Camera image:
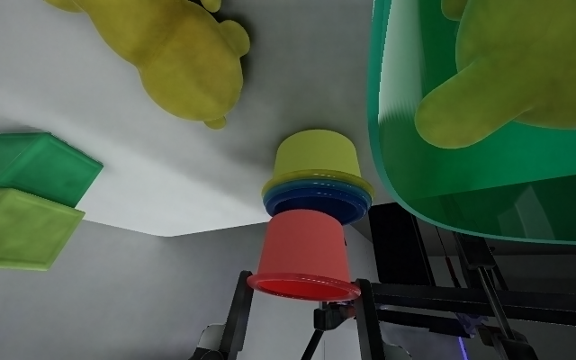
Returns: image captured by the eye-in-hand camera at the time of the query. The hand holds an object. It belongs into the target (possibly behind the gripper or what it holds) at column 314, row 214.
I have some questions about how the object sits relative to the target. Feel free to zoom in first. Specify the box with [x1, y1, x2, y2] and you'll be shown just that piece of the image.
[190, 140, 350, 300]
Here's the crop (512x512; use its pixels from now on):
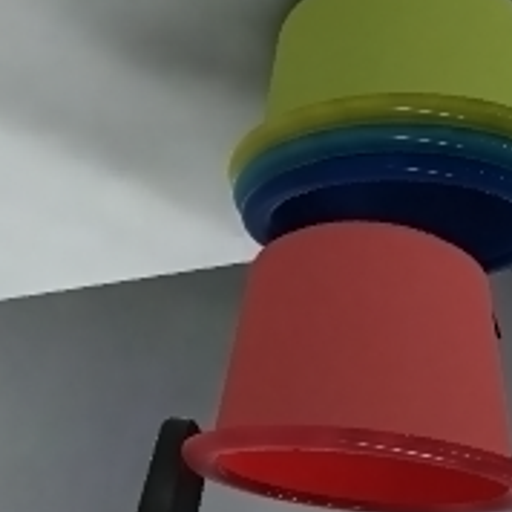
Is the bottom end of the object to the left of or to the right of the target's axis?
left
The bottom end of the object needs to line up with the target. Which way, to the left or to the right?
right
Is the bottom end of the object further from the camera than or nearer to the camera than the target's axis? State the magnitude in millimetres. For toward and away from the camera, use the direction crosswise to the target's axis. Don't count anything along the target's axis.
8.1 mm further
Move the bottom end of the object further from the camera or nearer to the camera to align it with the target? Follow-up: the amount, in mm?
8.1 mm nearer
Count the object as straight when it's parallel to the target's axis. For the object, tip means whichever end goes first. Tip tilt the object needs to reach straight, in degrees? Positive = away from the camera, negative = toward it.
-10°
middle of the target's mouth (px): (398, 239)
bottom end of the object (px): (367, 276)
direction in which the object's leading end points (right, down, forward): [0.10, -0.76, 0.64]
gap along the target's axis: 6.7 mm
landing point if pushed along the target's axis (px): (367, 249)
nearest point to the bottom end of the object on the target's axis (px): (398, 267)
